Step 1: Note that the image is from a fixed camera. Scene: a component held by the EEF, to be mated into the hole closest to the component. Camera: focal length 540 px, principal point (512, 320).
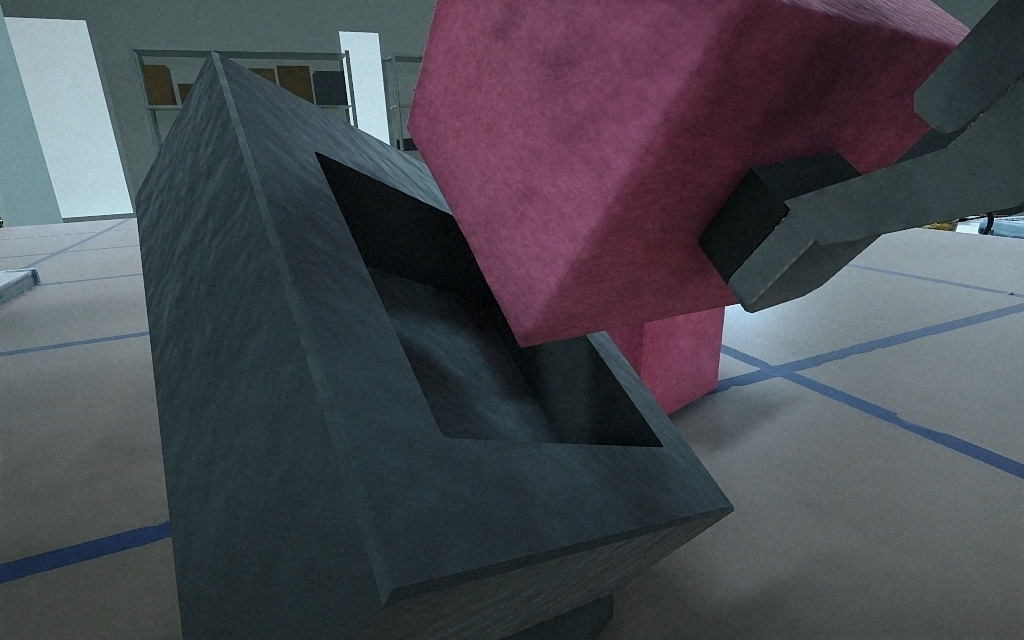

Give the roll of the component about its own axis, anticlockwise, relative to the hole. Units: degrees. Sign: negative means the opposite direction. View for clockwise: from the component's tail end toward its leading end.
3

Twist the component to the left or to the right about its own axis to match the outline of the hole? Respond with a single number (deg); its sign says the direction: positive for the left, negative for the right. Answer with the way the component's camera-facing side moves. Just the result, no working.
3

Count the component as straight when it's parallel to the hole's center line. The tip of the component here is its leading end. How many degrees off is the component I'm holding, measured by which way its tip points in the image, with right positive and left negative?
10°

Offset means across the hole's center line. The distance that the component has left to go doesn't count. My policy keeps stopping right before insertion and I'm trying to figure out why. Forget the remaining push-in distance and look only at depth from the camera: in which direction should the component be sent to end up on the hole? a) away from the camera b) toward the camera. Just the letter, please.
b

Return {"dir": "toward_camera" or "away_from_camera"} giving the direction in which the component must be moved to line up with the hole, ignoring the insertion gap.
{"dir": "toward_camera"}

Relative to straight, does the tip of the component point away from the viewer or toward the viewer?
away

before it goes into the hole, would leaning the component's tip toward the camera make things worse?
no

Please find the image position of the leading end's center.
(576, 218)

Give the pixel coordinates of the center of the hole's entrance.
(500, 308)

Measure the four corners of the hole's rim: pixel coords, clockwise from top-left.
(313, 150), (525, 249), (664, 446), (443, 444)

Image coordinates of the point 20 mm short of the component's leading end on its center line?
(620, 142)

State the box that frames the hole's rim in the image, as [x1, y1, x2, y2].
[313, 150, 664, 446]

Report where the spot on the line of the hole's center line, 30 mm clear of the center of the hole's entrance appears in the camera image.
(612, 190)

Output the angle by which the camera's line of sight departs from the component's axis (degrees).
55

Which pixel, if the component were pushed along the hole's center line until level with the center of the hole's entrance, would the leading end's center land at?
(520, 277)

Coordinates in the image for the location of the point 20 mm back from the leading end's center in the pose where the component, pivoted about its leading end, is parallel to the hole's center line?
(643, 145)
